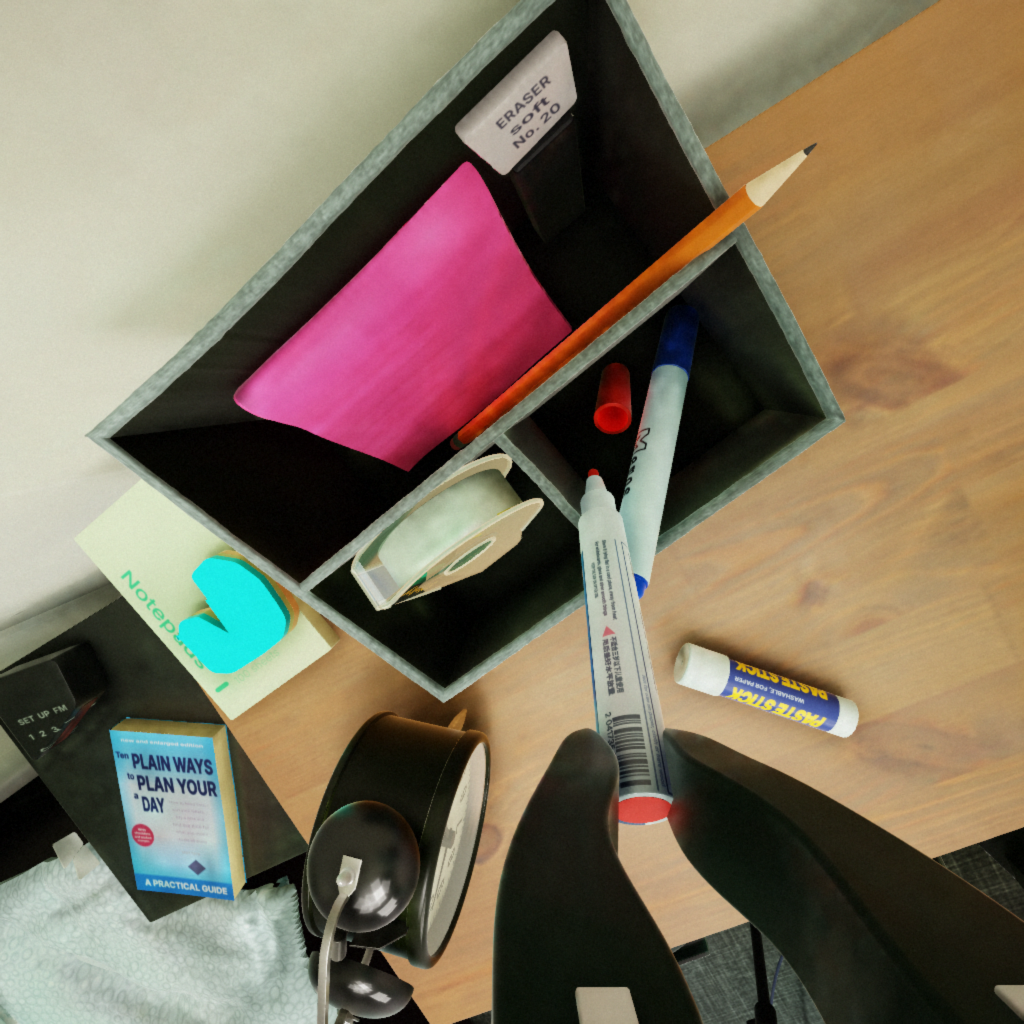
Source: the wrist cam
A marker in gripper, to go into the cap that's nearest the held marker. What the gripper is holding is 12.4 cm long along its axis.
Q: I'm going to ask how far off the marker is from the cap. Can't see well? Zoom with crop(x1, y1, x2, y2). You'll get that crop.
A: crop(510, 380, 690, 560)
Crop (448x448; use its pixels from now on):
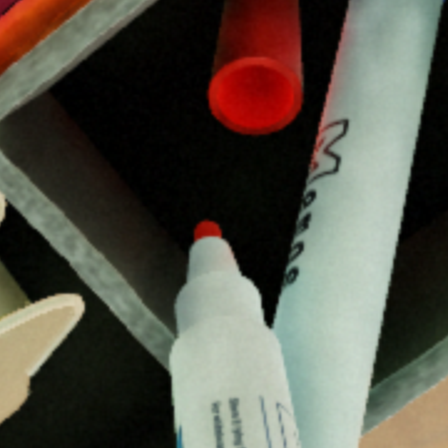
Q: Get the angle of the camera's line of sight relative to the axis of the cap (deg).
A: 34°
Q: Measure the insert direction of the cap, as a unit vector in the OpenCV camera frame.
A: [0.16, -0.67, 0.72]
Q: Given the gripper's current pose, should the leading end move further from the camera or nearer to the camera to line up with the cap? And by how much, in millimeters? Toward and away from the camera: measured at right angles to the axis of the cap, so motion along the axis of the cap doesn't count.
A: nearer, 4.4 mm
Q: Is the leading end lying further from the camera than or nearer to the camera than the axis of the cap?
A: further
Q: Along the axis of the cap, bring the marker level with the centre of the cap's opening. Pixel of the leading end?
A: [217, 117]
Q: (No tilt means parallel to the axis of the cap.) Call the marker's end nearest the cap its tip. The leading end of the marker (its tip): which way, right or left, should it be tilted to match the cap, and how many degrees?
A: Right, 8°
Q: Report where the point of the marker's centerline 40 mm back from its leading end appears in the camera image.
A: [233, 411]
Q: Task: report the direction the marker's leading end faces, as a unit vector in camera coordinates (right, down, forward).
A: [0.02, -0.65, 0.76]
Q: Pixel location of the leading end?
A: [206, 228]
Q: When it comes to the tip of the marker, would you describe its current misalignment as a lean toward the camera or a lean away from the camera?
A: Away
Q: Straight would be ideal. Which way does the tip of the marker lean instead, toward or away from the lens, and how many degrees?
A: Away from the lens, 2°
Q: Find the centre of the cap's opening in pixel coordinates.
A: [255, 97]
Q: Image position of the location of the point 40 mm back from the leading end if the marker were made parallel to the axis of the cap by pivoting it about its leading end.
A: [188, 417]
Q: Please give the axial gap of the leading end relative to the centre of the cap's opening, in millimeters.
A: 29.4 mm
